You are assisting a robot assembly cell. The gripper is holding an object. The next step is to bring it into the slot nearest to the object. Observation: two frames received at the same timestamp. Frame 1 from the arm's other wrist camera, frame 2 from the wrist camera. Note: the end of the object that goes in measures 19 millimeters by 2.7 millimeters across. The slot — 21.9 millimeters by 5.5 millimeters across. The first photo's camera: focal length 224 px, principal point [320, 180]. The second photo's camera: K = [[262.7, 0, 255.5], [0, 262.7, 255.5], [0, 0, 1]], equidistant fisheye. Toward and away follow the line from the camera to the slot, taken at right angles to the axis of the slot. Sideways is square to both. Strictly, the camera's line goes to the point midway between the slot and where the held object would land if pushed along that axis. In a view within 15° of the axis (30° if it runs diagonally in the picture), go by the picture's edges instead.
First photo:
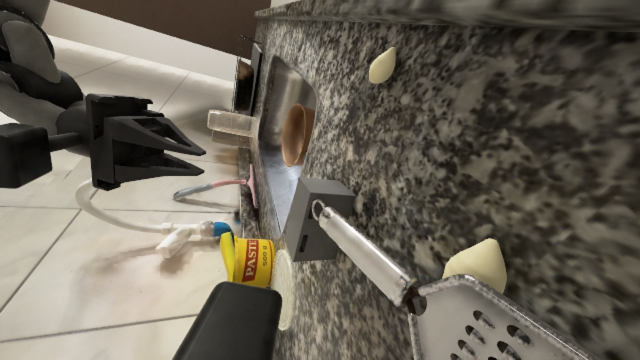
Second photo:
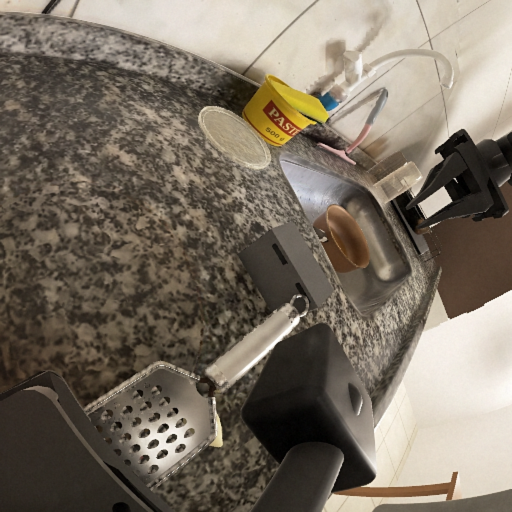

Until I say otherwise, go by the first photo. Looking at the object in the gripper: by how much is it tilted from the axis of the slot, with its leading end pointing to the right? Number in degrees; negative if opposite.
-7.6
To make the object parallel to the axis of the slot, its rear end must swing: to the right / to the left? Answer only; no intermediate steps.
left
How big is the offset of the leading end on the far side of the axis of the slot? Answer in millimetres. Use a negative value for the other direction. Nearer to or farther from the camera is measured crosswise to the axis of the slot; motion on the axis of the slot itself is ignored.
-5.0
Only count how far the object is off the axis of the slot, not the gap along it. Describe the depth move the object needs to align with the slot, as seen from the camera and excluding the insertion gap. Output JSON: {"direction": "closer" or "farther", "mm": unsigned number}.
{"direction": "farther", "mm": 5.0}
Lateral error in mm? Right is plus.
2.8 mm
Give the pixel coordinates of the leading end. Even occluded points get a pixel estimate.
[312, 204]
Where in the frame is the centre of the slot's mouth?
[312, 209]
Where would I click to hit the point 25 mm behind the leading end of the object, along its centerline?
[326, 216]
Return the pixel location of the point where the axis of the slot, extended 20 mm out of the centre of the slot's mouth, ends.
[319, 220]
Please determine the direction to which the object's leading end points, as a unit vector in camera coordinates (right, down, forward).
[-0.49, -0.35, 0.80]
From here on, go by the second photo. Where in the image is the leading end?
[307, 298]
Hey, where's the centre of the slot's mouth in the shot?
[302, 293]
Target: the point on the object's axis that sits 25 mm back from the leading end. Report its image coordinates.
[291, 313]
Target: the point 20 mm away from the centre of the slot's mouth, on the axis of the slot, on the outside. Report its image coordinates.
[292, 302]
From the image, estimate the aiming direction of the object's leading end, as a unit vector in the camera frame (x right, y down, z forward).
[0.64, -0.37, 0.67]
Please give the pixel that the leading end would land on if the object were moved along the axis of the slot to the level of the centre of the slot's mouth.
[307, 298]
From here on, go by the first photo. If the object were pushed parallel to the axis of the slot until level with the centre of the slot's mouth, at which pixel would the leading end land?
[312, 204]
